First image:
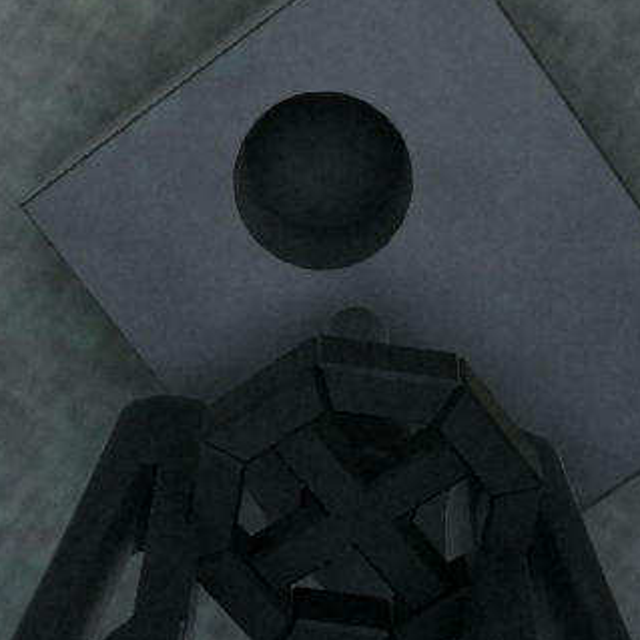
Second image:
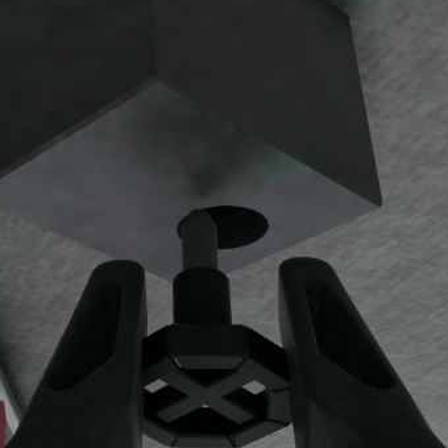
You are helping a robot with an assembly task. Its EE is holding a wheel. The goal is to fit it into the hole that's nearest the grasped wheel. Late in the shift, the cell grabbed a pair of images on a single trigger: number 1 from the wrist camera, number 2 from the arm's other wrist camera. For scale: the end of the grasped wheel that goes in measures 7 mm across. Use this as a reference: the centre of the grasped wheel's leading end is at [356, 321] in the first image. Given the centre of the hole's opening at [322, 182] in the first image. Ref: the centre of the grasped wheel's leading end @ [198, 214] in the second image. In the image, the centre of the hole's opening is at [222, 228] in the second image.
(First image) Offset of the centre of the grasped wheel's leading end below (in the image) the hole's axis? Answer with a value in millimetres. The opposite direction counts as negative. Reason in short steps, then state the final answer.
Leading end at [356, 321], hole at [322, 182]
Gap along the axis ≈ 2.7 mm
Pushed straight in, it lands at [355, 312]
Its miss has a component of 130.6 px down in the image
Scale that way ≈ 13.7 px/mm
Offset = 130.6 / 13.7 = 9.5 mm
=> 9.5
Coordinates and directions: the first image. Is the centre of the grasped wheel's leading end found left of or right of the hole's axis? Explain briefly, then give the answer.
Leading end at [356, 321], hole at [322, 182]
Gap along the axis ≈ 2.7 mm
Pushed straight in, it lands at [355, 312]
Its miss has a component of 34.2 px right
Scale that way ≈ 13.91 px/mm
Offset = 34.2 / 13.91 = 2.5 mm
=> right
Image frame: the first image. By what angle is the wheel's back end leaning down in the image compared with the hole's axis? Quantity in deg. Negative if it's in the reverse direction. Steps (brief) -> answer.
Leading end at [356, 321]
20 mm back along its center line: [359, 460]
If it were straight, that would be at [359, 399]
The difference has a component of 62.9 px down in the image
At about 15.74 px/mm, that's 62.9 / 15.74 = 4.0 mm
Its back end leans asin(4.0 / 20) = 12° that way, so its leading end points up in the image
=> 12
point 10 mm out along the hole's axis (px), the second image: [227, 294]
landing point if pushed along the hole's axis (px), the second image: [197, 196]
